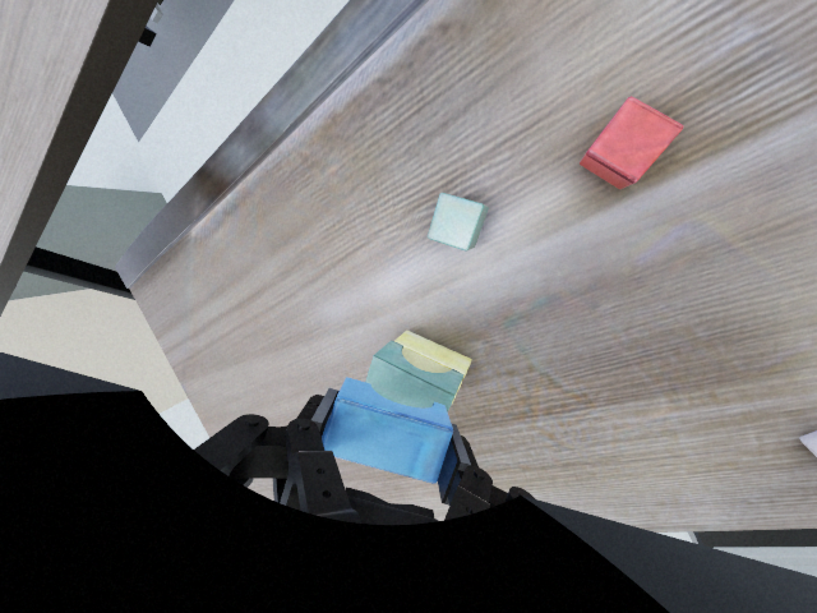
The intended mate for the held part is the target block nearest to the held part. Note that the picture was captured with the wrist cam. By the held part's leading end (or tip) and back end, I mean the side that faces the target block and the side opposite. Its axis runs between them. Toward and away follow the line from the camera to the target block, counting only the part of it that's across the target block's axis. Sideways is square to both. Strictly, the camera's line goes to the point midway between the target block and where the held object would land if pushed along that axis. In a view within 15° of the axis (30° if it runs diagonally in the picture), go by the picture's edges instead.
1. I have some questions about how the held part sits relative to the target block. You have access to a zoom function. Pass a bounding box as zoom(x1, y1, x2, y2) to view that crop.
zoom(290, 320, 490, 520)
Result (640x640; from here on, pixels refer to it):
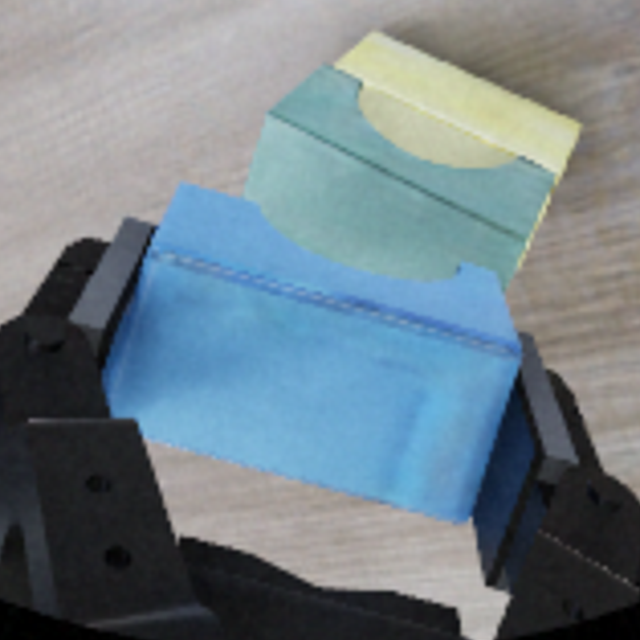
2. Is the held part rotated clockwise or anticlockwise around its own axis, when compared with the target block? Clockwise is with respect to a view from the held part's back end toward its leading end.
Anticlockwise
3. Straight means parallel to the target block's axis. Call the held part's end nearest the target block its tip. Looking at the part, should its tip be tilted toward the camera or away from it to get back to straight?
toward
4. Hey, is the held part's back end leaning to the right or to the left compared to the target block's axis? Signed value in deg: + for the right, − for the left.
14.7
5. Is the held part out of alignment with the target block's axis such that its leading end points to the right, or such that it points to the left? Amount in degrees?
14.7 degrees left
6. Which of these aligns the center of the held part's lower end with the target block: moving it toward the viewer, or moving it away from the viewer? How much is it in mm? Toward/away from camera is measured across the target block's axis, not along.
0.3 mm away
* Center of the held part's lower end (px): (316, 302)
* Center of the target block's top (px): (370, 229)
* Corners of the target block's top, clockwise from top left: (263, 107), (527, 240), (479, 354), (232, 219)
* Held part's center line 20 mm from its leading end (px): (314, 357)
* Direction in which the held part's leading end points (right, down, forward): [-0.05, -0.08, 1.00]
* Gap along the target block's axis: 26.8 mm
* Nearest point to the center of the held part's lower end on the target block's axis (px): (314, 303)
